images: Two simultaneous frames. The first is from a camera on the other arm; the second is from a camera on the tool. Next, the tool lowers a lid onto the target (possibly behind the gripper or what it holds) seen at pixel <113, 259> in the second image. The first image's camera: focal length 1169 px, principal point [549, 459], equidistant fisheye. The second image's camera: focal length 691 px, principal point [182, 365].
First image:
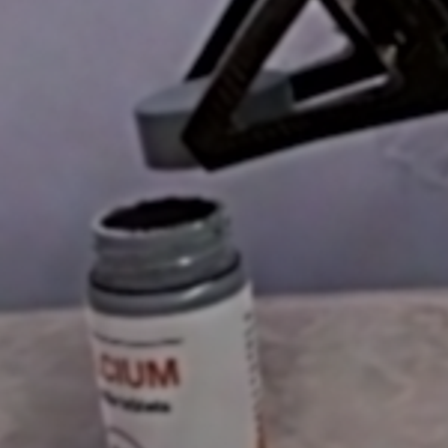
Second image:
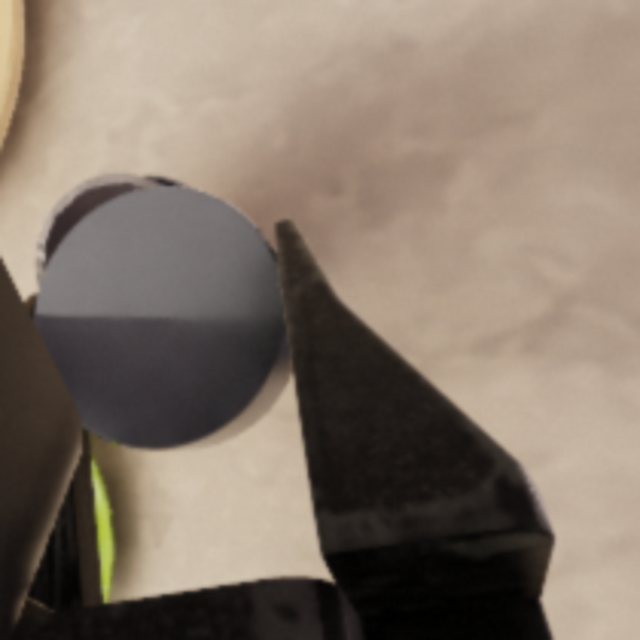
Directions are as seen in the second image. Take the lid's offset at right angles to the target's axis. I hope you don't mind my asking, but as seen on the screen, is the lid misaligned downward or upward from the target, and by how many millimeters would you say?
Downward, 10.3 mm
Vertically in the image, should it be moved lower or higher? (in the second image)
Higher
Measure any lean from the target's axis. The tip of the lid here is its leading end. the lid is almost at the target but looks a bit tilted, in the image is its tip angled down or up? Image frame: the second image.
its tip is angled down.
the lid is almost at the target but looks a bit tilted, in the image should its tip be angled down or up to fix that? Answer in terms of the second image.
its tip should be angled up.
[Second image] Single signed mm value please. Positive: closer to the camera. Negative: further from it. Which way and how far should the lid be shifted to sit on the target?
-25.0
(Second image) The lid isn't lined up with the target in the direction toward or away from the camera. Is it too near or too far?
Too near
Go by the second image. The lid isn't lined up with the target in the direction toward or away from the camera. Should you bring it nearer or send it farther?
Farther
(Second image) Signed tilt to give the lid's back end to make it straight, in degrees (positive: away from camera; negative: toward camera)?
-4°
